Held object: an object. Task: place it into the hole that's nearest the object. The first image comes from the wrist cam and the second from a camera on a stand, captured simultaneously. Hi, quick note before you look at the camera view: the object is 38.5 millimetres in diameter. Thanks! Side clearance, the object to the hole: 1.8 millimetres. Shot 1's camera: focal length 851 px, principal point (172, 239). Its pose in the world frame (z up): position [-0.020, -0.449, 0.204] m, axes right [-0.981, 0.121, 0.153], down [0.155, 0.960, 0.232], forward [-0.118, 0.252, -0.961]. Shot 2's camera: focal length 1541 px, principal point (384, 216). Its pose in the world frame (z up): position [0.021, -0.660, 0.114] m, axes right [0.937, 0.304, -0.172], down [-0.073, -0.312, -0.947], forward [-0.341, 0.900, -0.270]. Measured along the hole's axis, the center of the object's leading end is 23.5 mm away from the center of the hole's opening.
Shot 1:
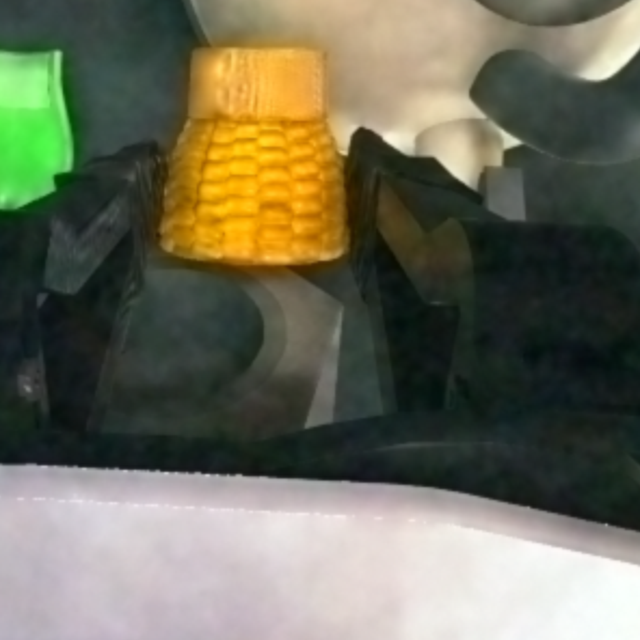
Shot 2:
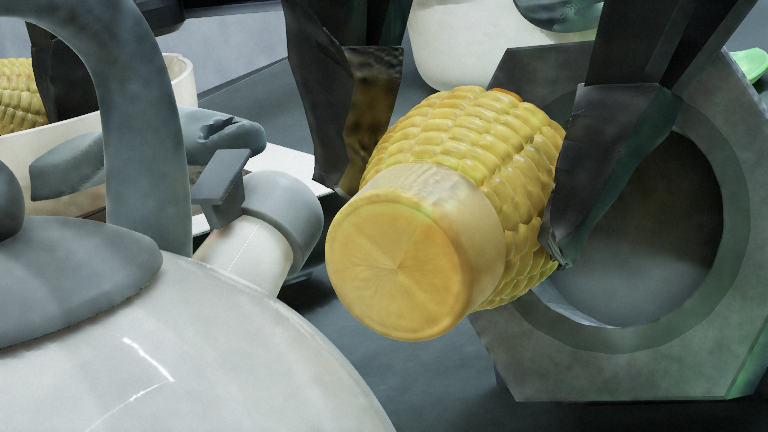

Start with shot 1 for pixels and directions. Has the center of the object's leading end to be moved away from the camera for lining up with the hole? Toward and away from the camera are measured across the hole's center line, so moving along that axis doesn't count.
Yes
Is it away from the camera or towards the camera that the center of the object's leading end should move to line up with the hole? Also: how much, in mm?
Away, 2 mm
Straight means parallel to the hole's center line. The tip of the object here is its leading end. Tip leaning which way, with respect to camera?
Toward the camera.
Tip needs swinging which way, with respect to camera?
Away from the camera.
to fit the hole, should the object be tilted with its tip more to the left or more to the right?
right
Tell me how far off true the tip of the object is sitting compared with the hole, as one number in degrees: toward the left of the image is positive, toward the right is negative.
3°
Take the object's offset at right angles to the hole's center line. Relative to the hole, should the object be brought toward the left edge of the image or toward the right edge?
It should be brought toward the left edge.
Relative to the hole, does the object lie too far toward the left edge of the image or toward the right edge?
It lies too far toward the right edge.
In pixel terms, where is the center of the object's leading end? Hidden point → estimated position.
(253, 247)
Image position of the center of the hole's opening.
(169, 328)
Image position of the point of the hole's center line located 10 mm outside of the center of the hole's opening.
(166, 294)
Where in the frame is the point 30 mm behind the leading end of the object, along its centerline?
(257, 98)
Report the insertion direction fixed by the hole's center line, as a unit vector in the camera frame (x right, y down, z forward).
[0.05, 0.79, 0.61]
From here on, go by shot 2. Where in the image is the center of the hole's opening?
(612, 217)
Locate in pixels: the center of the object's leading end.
(487, 184)
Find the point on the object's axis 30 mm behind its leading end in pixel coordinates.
(419, 247)
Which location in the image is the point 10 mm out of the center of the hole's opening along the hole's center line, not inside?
(600, 213)
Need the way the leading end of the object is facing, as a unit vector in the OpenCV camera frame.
[0.42, -0.36, 0.83]
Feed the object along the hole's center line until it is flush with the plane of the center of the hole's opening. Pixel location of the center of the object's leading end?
(521, 196)
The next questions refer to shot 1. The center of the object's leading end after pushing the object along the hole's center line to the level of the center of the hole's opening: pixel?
(252, 331)
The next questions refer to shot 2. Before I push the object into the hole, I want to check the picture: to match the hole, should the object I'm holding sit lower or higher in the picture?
lower
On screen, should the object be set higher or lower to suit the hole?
lower
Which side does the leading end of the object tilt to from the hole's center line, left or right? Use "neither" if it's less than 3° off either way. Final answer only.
Right
